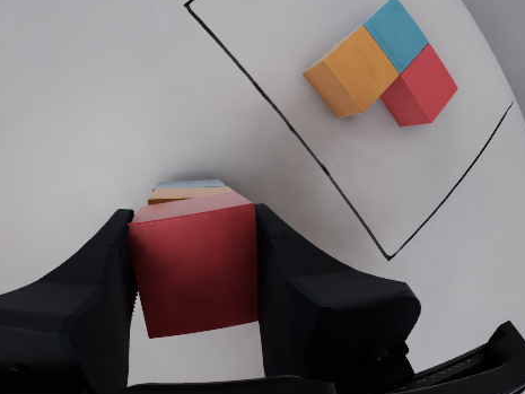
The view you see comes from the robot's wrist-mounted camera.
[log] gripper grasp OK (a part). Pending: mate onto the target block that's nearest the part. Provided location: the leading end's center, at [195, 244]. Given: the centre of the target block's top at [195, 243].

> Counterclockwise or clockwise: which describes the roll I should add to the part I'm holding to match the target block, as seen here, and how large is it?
Clockwise, 7.9°.
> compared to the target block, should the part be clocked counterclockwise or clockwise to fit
clockwise
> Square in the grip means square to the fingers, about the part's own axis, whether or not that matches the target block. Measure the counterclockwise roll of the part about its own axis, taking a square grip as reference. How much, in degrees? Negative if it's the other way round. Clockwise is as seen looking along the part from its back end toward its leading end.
+8.4
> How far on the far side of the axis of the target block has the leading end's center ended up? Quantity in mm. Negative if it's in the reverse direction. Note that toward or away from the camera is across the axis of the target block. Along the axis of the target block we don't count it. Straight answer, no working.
-0.1
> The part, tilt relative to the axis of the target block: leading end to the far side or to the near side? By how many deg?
1.0 deg to the far side
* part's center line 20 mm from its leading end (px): [197, 258]
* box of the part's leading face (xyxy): [140, 190, 247, 294]
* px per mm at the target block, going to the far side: 2.2
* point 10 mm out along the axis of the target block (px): [196, 249]
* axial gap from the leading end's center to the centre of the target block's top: 2.9 mm
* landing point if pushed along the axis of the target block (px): [195, 242]
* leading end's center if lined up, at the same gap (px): [195, 244]
